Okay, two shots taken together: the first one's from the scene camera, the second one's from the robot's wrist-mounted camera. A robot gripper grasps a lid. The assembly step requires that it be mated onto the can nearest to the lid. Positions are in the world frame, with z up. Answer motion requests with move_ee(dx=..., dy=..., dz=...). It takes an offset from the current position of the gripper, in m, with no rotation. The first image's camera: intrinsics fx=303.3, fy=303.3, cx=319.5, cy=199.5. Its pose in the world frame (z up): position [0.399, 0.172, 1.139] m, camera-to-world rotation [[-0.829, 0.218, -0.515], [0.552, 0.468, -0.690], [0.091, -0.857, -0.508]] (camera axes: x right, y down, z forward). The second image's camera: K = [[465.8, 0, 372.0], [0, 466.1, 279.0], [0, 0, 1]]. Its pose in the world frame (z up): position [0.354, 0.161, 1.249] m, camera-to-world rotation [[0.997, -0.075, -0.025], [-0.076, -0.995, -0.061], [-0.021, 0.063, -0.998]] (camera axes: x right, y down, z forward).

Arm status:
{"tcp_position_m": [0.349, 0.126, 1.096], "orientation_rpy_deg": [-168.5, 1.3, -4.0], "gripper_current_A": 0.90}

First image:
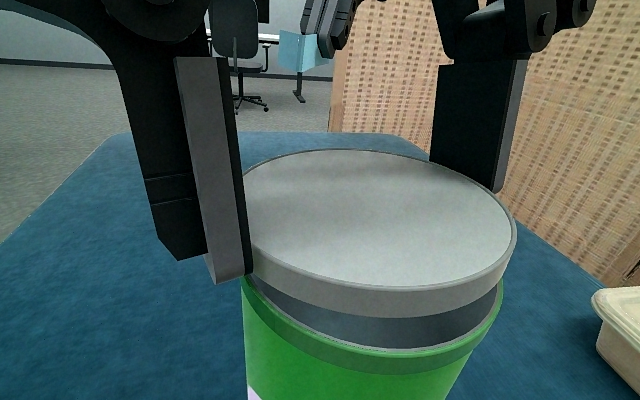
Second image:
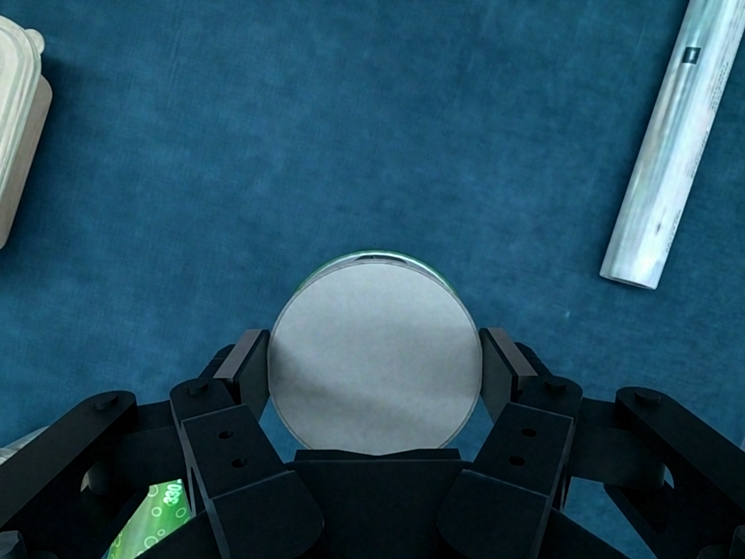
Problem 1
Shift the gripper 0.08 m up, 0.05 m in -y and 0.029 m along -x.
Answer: move_ee(dx=-0.029, dy=-0.050, dz=0.080)
